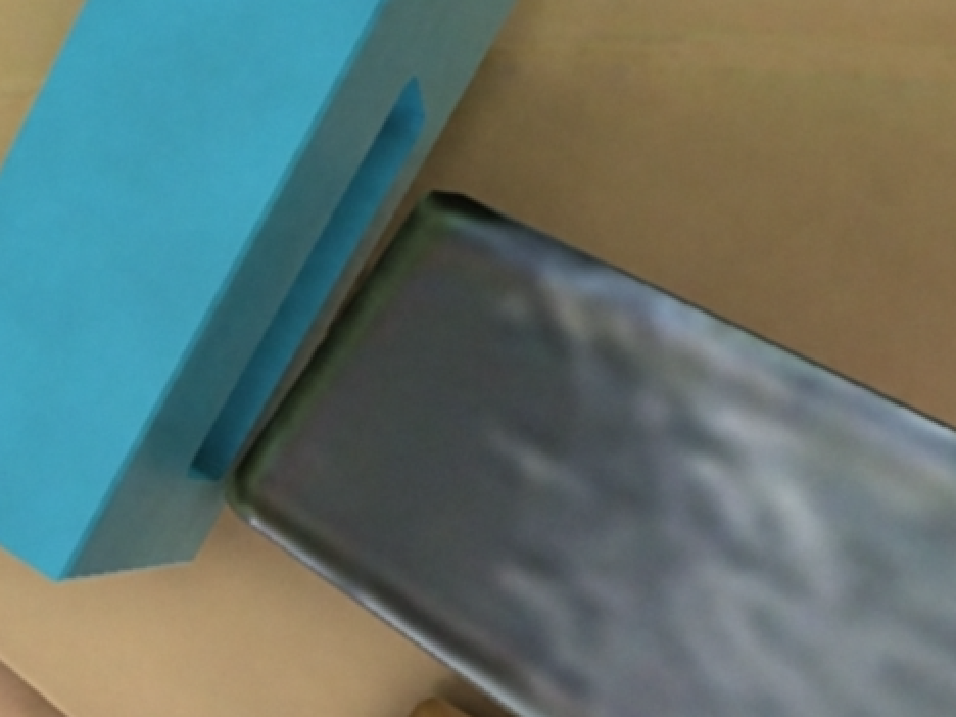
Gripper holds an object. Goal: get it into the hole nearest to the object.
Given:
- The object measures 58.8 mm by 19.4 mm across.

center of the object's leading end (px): (330, 353)
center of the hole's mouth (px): (308, 294)
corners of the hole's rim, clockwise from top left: (414, 68), (426, 122), (220, 482), (182, 477)
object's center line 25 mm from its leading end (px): (472, 437)
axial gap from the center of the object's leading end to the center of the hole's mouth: 4 mm
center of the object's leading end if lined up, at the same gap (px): (332, 305)
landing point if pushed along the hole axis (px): (309, 343)

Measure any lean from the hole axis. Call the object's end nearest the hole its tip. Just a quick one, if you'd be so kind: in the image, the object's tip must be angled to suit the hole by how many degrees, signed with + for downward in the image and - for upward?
+4°

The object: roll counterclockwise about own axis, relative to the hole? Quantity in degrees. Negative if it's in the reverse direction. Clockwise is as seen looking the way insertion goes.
1

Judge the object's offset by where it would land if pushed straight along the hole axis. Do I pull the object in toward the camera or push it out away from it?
Pull it in toward the camera, 18 mm.

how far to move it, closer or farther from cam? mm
closer, 18 mm

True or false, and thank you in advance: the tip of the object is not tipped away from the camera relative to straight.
False

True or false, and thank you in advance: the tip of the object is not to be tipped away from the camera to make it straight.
True
